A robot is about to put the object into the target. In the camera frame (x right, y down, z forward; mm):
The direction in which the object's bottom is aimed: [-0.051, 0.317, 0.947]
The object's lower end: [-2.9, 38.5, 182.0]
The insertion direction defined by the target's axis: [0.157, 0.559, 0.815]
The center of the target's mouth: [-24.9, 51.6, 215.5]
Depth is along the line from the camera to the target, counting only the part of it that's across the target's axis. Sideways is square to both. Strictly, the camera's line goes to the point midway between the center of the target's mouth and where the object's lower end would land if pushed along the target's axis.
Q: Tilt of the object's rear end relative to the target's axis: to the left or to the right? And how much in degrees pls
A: 2 degrees right

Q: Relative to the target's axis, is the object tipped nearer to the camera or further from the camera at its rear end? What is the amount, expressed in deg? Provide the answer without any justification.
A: 20 degrees nearer

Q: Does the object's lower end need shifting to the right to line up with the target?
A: no

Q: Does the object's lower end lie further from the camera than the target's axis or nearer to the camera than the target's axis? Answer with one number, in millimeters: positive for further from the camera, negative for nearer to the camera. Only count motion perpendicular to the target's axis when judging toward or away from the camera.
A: -20.6
